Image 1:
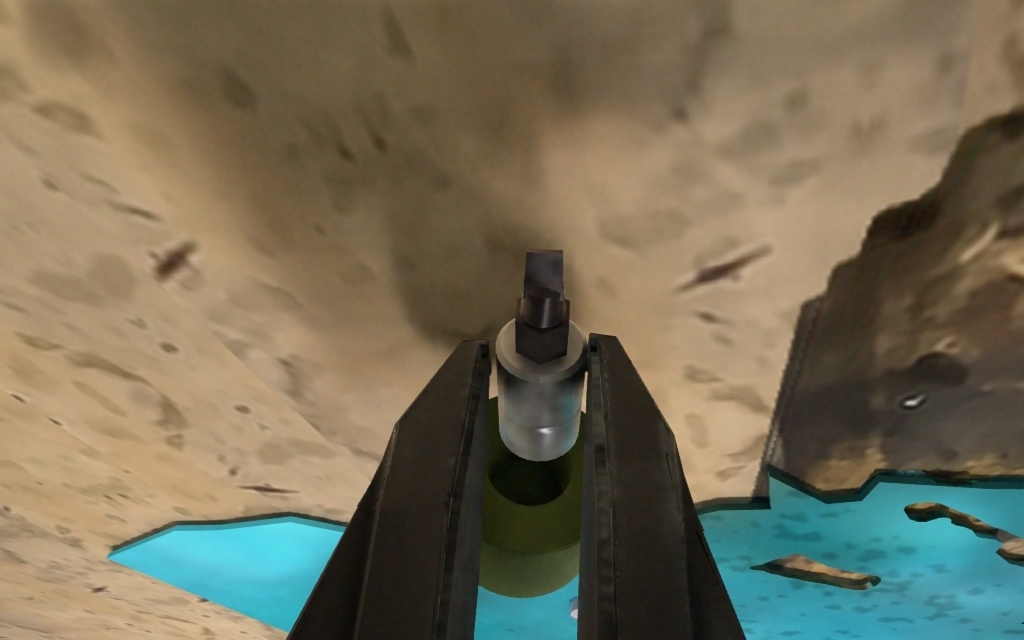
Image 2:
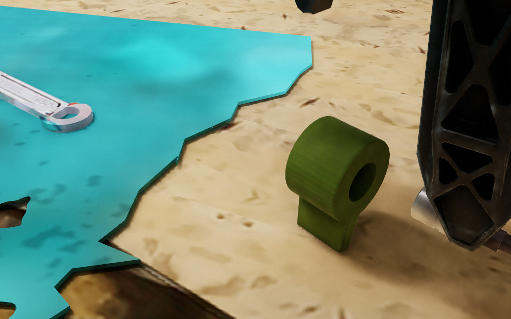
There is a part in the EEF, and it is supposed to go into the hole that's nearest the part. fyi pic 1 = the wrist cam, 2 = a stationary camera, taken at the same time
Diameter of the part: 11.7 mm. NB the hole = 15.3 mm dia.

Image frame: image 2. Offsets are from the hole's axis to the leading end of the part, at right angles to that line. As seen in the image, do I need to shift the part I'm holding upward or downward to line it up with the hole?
downward
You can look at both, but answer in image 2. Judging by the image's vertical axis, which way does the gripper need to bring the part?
Down
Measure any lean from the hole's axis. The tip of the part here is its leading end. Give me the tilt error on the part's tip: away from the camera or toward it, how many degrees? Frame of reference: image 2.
Toward the camera, 4°
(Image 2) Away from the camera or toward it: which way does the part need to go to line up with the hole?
away
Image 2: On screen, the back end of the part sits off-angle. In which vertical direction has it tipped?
Up
